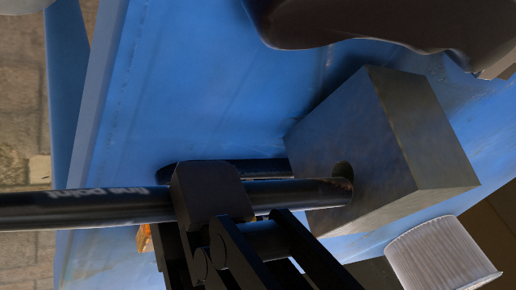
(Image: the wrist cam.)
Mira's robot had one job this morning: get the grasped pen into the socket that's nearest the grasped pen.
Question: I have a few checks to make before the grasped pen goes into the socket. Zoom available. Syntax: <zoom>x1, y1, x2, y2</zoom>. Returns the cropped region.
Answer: <zoom>250, 110, 390, 250</zoom>
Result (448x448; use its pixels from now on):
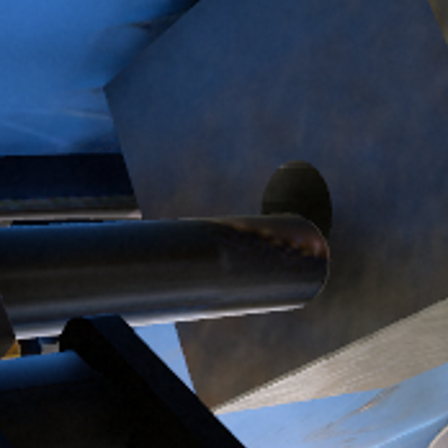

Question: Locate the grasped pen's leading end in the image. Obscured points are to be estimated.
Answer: (302, 260)

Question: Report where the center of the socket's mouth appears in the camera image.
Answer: (295, 210)

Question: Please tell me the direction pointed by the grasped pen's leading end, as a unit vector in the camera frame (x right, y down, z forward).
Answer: [0.84, 0.03, 0.55]

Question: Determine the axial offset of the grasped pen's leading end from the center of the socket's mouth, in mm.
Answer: 2 mm

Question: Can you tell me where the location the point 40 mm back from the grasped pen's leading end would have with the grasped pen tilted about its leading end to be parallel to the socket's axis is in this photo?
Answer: (19, 280)

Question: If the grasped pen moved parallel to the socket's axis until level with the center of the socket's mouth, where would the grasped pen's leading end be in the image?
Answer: (316, 259)

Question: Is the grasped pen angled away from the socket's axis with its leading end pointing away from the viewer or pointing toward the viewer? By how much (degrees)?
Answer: away, 0.1 degrees

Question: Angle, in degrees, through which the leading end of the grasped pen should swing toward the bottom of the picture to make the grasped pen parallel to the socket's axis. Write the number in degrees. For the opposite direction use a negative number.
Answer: -0.5

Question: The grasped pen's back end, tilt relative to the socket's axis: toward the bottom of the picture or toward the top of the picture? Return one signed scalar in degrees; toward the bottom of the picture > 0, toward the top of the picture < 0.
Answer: -0.5

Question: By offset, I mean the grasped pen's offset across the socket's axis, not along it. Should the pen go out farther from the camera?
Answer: Yes

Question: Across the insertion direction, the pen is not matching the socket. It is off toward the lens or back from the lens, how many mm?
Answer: Toward the lens, 3 mm.

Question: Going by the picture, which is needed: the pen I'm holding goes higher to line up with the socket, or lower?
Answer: higher

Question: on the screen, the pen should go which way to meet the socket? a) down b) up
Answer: b
